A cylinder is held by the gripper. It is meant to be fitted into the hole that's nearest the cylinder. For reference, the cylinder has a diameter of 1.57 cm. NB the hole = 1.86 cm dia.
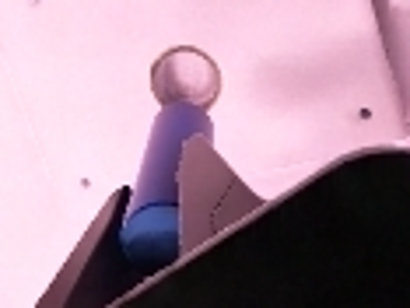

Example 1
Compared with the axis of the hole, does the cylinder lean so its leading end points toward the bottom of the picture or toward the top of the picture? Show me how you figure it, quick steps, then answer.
Leading end at (182, 130)
30 mm back along its center line: (173, 189)
If it were straight, that would be at (144, 180)
The difference has a component of 7.4 px toward the bottom of the picture
At about 4.63 px/mm, that's 7.4 / 4.63 = 1.6 mm
Its tail end leans asin(1.6 / 30) = 3° that way, so its leading end points toward the top of the picture
=> Up
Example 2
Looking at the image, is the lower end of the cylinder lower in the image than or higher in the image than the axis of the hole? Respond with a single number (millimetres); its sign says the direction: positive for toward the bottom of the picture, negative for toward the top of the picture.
3.5
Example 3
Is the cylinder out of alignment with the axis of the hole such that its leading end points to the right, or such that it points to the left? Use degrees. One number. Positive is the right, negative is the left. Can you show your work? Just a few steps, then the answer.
Leading end at (182, 130)
30 mm back along its center line: (173, 189)
If it were straight, that would be at (144, 180)
The difference has a component of 28.9 px to the right
At about 4.82 px/mm, that's 28.9 / 4.82 = 6.0 mm
Its tail end leans asin(6.0 / 30) = 12° that way, so its leading end points to the left
=> -12
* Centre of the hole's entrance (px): (185, 81)
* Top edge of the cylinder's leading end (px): (182, 100)
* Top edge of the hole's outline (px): (185, 51)
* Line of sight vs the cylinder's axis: 23°
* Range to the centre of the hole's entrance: 18.1 cm
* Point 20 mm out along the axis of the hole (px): (166, 101)
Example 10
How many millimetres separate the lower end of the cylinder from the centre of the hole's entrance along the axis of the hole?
Unclear from this far: roughly 27 to 46 mm. A closer look would help.
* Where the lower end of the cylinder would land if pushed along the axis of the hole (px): (210, 95)
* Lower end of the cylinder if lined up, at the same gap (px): (153, 114)
